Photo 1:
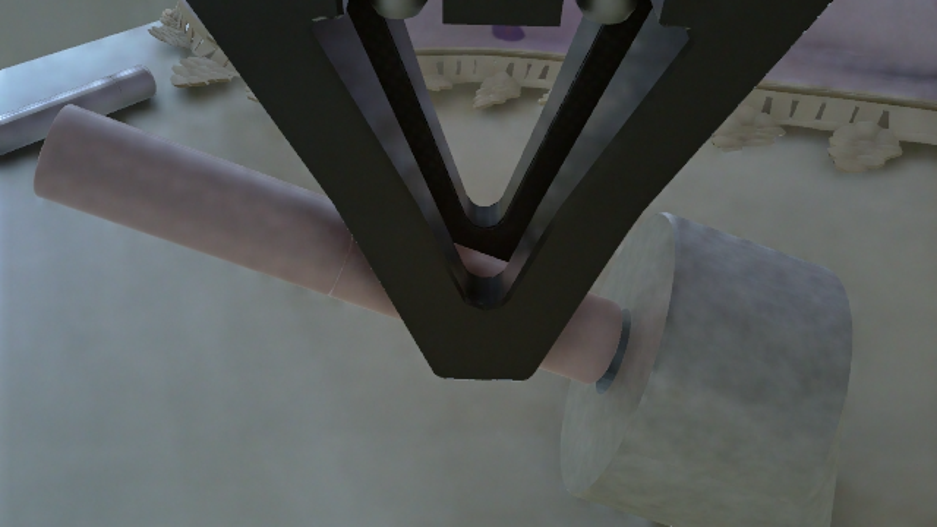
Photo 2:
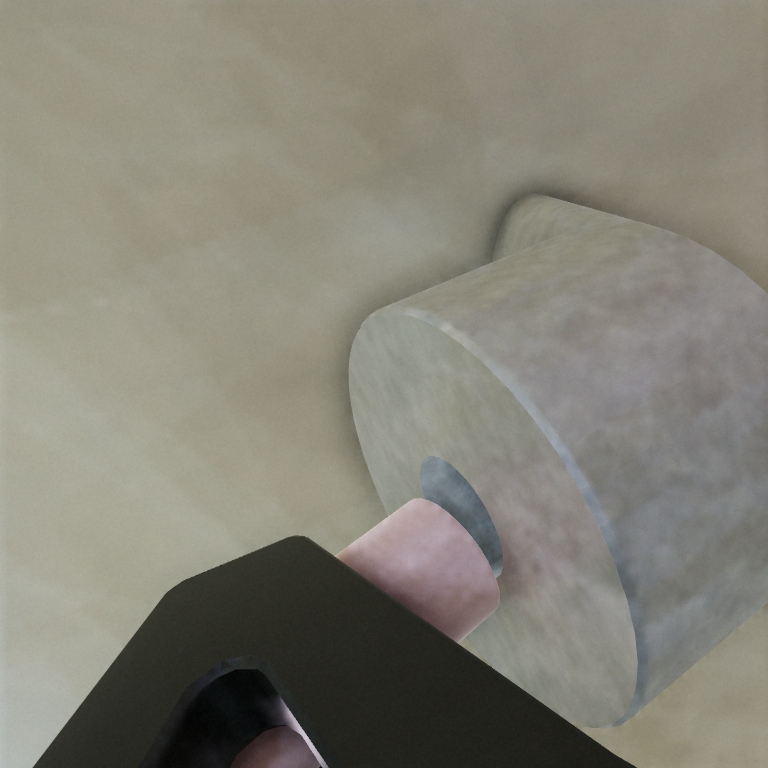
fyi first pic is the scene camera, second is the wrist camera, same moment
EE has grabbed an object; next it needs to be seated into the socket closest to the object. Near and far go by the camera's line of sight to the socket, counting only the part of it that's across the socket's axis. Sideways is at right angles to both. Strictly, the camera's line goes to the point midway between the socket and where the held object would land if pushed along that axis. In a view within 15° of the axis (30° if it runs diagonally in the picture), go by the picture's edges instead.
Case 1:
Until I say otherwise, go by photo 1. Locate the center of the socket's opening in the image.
(612, 351)
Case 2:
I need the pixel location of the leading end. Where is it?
(603, 343)
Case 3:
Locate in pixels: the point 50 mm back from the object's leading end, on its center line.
(288, 232)
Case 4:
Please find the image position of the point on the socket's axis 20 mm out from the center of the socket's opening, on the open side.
(490, 310)
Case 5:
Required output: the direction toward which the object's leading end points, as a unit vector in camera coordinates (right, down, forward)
[0.92, 0.33, 0.21]
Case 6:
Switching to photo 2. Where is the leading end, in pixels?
(454, 551)
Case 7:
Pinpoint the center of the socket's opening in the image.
(458, 517)
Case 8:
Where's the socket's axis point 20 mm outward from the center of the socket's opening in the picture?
(284, 619)
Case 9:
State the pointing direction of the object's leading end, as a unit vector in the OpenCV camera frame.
[0.78, -0.48, 0.40]
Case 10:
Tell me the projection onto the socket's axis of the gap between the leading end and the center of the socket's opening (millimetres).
2 mm
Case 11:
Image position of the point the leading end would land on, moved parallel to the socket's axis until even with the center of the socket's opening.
(473, 539)
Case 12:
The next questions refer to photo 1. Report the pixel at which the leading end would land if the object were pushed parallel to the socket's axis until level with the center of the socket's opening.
(618, 348)
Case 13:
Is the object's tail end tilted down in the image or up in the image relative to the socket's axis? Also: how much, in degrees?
Up, 1°
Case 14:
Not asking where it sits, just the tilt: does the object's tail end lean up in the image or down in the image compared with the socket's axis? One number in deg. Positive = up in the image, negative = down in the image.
1
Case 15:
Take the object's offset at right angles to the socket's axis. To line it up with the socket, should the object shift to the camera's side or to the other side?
the other side
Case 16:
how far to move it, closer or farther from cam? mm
farther, 3 mm
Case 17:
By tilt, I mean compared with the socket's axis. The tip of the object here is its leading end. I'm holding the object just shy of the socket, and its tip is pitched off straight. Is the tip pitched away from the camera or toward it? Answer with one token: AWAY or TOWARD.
AWAY
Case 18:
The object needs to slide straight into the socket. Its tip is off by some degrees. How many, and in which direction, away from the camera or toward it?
7 degrees, away from the camera.
